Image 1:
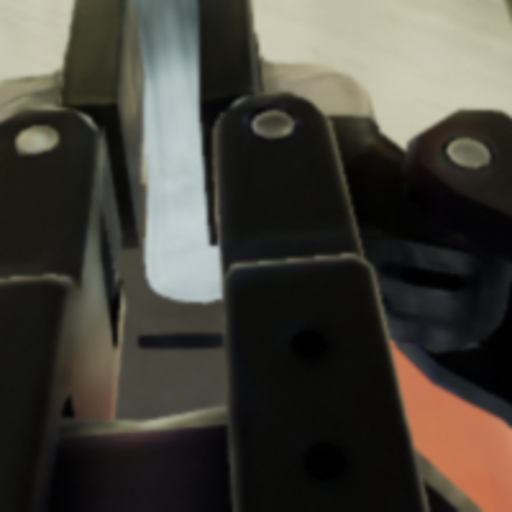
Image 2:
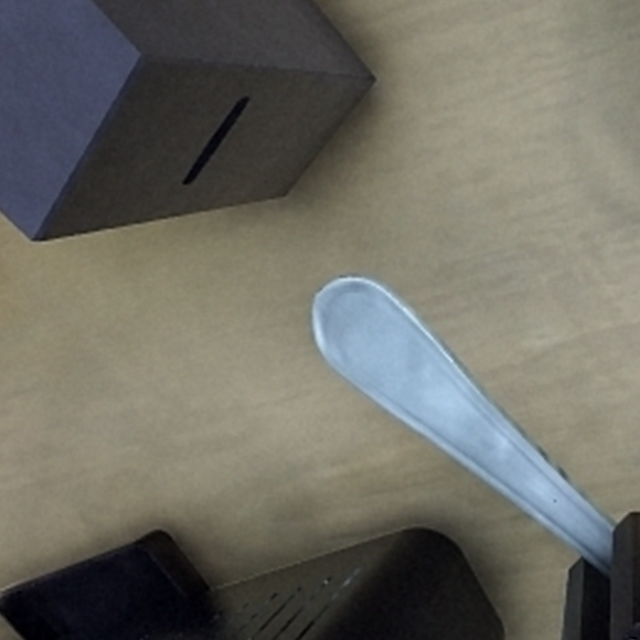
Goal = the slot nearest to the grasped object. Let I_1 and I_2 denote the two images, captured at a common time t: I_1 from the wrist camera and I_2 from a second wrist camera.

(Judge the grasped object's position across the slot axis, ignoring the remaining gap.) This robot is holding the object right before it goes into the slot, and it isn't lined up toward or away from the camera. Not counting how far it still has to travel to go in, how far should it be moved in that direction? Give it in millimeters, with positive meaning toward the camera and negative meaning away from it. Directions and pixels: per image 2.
-6.3 mm
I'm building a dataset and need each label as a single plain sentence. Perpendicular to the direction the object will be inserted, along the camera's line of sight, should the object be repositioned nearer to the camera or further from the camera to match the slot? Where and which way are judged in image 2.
It should be repositioned further from the camera.
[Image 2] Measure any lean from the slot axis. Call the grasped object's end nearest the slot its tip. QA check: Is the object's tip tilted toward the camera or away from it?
The tip is tilted 8° away from the camera.
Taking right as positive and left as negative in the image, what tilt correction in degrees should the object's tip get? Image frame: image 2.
6°
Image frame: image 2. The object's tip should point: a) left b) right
b
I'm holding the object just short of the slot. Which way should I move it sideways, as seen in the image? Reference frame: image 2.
Right.
